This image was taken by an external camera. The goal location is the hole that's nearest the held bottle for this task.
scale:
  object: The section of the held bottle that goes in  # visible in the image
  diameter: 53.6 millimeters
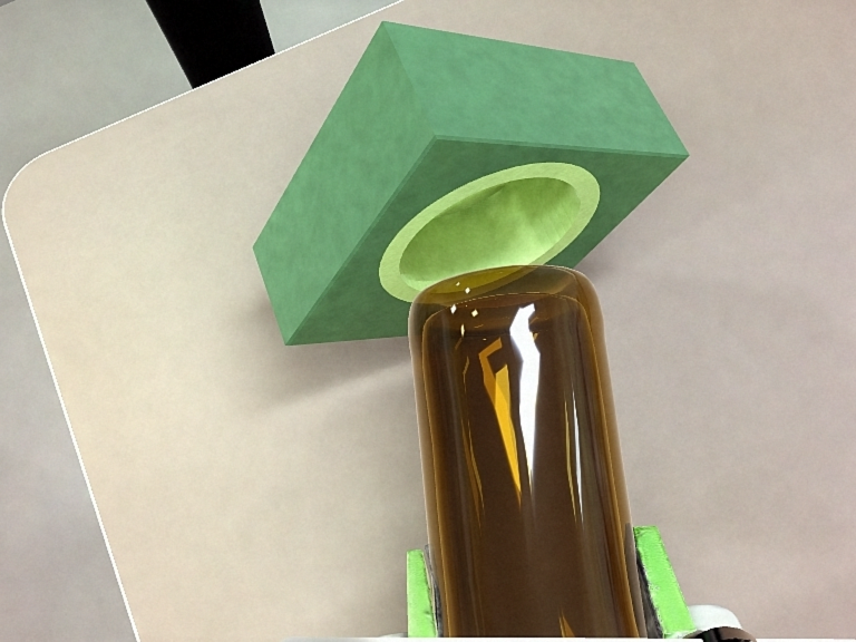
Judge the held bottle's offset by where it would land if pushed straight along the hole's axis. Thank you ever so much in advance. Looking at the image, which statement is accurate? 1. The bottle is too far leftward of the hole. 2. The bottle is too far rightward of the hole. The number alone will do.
1
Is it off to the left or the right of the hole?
left
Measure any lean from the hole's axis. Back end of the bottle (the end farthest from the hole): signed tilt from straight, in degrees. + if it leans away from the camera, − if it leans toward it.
7°
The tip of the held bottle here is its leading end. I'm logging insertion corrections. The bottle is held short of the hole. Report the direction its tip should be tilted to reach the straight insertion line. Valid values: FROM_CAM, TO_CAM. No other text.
FROM_CAM
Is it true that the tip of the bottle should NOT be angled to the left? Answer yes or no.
no
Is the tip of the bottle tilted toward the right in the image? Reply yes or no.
yes
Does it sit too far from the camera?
Yes.
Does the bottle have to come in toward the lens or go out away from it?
in
